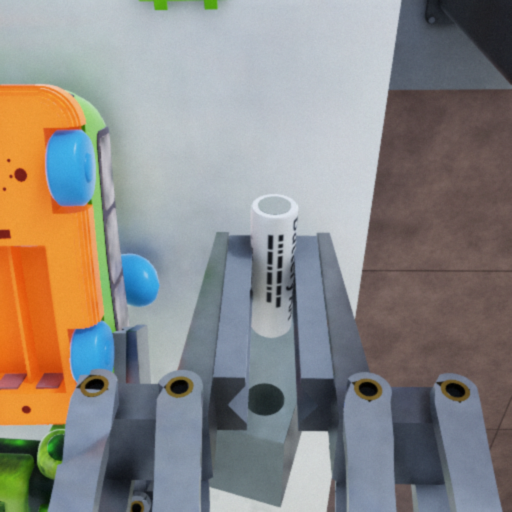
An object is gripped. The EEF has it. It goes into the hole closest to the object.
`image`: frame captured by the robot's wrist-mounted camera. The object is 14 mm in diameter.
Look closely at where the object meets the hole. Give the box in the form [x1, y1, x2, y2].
[140, 140, 440, 440]
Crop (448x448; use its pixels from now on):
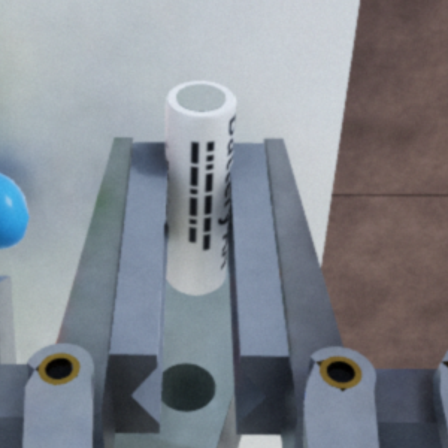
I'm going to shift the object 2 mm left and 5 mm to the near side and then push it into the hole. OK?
Yes. It's already straight, so go ahead.
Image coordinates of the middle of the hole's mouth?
[186, 386]
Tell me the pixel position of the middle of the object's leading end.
[195, 278]
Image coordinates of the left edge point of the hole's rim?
[156, 386]
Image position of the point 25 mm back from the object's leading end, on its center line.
[198, 195]
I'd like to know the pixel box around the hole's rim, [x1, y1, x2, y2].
[156, 363, 215, 411]
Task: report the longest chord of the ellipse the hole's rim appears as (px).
59
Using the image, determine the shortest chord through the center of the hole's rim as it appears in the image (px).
48
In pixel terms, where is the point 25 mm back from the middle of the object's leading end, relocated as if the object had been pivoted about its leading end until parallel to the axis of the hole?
[197, 196]
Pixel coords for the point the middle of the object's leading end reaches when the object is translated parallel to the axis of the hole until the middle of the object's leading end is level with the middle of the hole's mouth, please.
[193, 372]
